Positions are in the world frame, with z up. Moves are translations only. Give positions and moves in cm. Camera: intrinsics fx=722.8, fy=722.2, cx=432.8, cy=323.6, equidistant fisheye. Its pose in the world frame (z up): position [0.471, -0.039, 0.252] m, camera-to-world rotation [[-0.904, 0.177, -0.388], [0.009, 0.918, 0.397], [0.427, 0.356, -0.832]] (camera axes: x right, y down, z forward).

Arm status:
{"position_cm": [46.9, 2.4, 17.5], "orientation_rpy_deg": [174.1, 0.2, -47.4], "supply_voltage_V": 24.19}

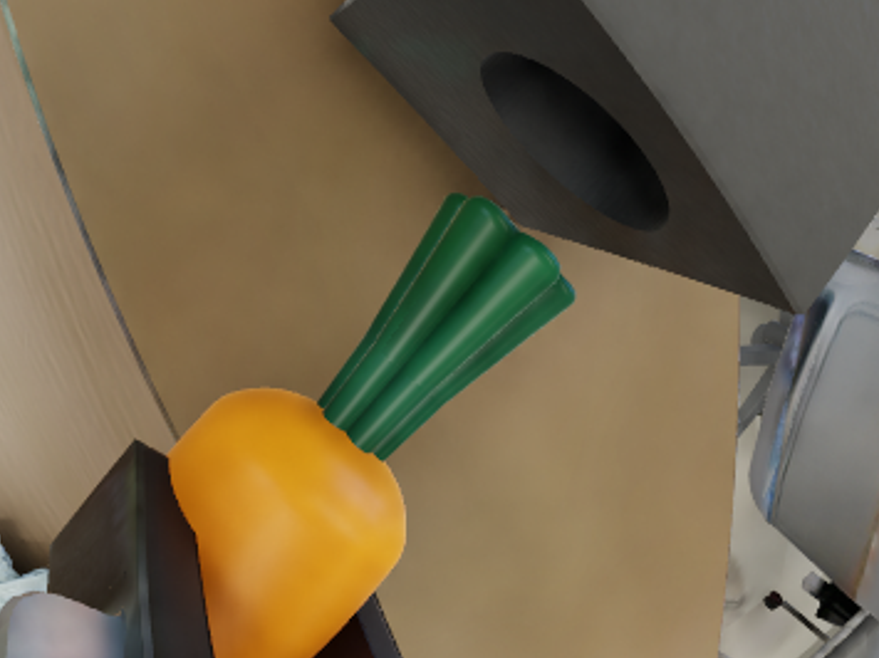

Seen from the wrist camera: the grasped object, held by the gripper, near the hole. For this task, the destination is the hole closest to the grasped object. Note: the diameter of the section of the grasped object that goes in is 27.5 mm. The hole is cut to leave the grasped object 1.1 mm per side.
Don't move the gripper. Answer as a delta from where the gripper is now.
[0.0, 0.0, 0.0]
